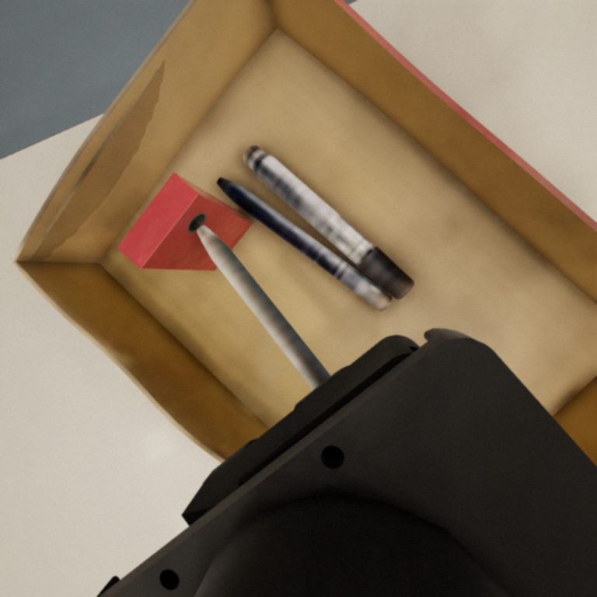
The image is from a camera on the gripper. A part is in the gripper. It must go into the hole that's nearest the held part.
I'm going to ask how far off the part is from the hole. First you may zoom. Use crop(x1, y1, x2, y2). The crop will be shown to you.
crop(170, 180, 270, 280)
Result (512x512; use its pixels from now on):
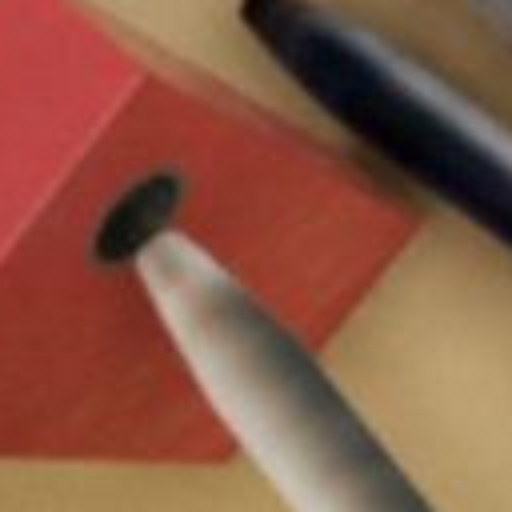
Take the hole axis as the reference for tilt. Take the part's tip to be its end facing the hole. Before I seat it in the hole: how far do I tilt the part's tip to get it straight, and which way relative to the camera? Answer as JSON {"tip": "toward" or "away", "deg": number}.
{"tip": "toward", "deg": 7}
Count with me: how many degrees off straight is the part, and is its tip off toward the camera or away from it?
7 degrees, away from the camera.
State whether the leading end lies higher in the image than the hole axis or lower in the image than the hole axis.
Lower
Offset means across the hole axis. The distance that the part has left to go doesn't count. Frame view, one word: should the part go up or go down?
up
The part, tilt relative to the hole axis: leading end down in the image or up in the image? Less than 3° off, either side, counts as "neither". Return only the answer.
Up
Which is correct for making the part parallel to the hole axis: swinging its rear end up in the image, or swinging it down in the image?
Up
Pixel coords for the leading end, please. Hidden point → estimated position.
(160, 251)
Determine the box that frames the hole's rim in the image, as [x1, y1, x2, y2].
[95, 175, 177, 261]
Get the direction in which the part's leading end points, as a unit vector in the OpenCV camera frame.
[-0.62, -0.76, 0.18]
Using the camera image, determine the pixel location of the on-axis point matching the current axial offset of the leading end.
(155, 235)
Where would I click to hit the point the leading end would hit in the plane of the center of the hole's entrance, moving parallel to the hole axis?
(142, 235)
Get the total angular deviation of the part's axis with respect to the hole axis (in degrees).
12
